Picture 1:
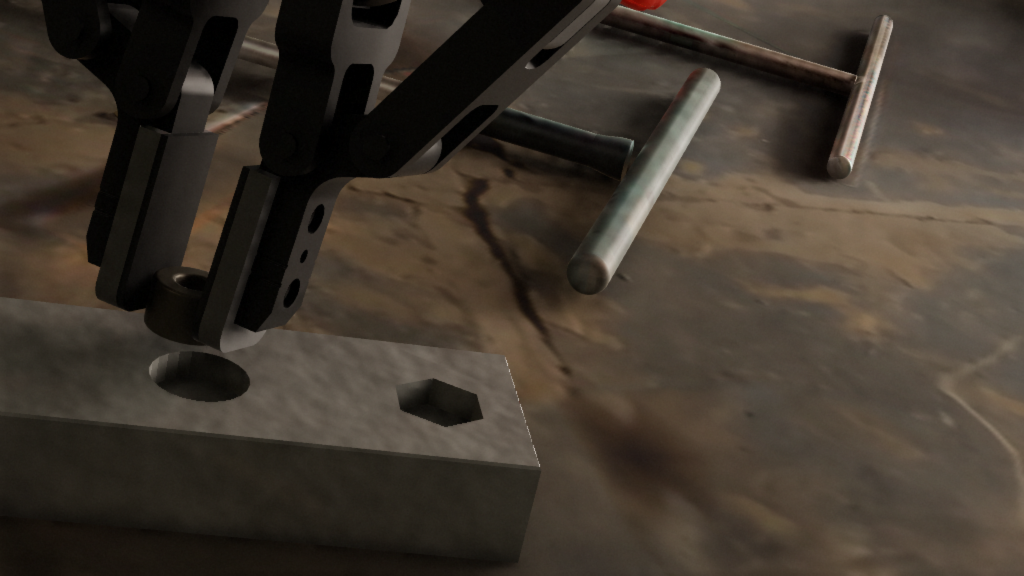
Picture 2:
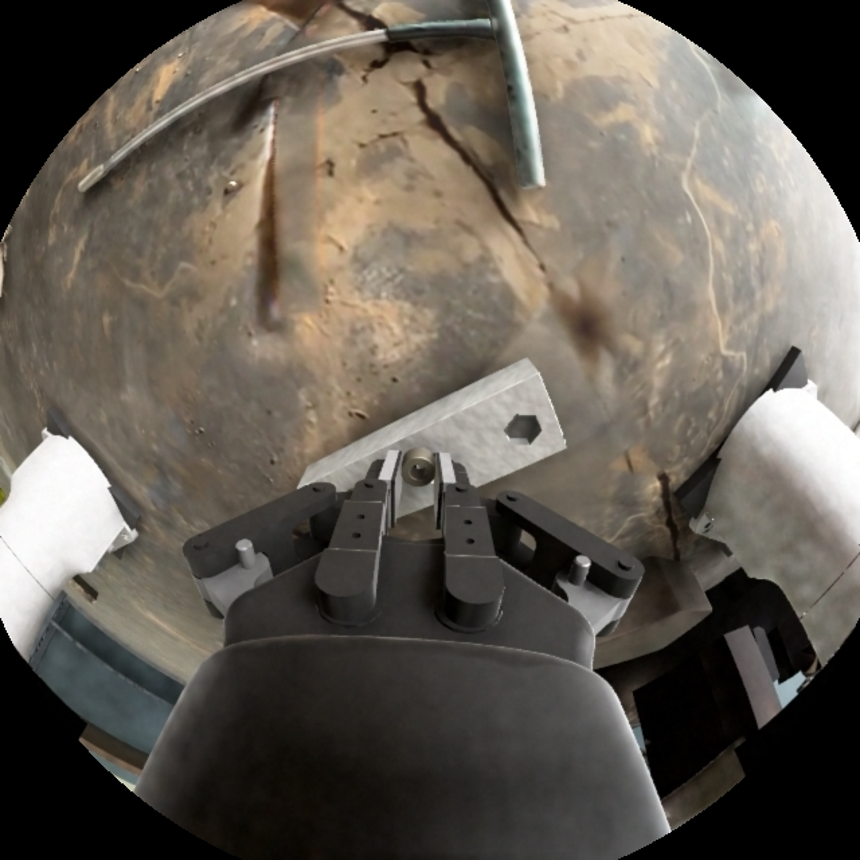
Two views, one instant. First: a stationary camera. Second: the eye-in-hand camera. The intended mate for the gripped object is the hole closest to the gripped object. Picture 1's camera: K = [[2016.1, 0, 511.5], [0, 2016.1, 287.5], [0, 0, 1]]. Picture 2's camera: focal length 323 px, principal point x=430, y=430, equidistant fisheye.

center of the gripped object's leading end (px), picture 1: x=183, y=328
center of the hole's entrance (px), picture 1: x=199, y=375
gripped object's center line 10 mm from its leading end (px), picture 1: x=194, y=284
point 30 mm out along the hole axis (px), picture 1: x=221, y=243
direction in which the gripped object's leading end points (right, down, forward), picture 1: [-0.27, 0.91, 0.32]
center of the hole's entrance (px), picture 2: x=436, y=468
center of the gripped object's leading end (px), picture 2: x=418, y=461
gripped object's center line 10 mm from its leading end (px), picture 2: x=418, y=471
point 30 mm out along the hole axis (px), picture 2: x=435, y=508
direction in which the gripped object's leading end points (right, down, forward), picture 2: [0.00, -0.41, 0.91]
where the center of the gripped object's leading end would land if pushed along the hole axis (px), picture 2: x=419, y=456
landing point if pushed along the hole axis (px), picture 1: x=180, y=347

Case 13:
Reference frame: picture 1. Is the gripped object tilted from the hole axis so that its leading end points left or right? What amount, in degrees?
left, 4°

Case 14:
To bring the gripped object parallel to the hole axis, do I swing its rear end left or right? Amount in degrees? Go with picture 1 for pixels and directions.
left, 4°

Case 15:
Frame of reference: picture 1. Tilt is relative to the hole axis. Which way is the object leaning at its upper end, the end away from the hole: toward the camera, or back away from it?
Back away from it

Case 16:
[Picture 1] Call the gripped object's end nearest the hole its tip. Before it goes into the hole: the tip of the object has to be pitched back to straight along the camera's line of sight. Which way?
Away from the lens

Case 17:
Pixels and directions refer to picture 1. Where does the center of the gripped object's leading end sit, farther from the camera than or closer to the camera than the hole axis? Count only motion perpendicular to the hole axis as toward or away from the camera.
farther

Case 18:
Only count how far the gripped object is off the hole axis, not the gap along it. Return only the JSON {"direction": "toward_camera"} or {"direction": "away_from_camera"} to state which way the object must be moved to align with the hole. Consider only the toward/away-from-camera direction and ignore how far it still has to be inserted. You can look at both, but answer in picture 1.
{"direction": "toward_camera"}

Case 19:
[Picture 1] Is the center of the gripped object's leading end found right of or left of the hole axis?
left

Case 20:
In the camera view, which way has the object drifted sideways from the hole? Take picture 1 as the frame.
To the left

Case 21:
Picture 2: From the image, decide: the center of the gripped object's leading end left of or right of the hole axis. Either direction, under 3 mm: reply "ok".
left

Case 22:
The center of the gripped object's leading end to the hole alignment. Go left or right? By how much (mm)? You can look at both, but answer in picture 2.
right, 9.1 mm
